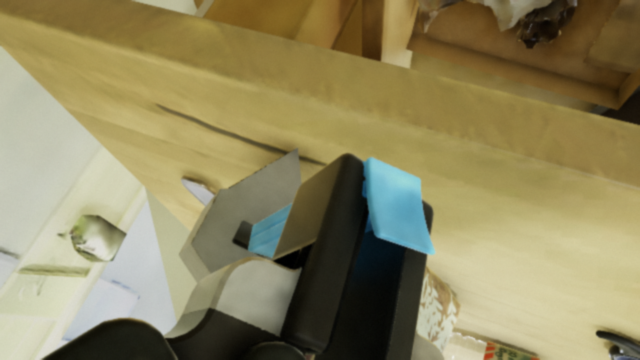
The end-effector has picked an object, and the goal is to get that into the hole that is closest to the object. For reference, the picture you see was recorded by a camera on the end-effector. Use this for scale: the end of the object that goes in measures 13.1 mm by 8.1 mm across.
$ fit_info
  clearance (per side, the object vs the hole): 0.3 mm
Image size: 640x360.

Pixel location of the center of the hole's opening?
(254, 239)
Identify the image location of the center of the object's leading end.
(269, 243)
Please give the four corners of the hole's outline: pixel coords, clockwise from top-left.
(242, 219), (276, 237), (266, 259), (231, 242)
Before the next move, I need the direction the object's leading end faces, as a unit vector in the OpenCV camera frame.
[-0.52, 0.32, 0.79]
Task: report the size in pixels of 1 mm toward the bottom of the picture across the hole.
2.9
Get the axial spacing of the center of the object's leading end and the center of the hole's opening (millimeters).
25
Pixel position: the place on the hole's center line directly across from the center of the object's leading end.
(275, 229)
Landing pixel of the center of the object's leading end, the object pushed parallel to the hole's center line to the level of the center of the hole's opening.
(249, 251)
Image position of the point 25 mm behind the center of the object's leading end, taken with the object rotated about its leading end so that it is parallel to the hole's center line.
(299, 232)
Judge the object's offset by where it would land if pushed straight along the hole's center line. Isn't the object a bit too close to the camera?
Yes
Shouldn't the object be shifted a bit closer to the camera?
No
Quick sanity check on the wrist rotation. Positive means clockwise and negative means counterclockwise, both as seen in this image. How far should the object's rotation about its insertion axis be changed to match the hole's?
12.3°
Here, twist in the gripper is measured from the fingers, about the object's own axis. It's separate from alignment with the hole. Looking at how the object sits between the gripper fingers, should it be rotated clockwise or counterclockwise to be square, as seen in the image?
Clockwise
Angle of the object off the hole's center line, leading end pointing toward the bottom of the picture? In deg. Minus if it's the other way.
1.2
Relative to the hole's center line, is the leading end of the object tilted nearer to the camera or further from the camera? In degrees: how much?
10.0° nearer
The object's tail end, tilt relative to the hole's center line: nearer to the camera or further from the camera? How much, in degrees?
10.0° further
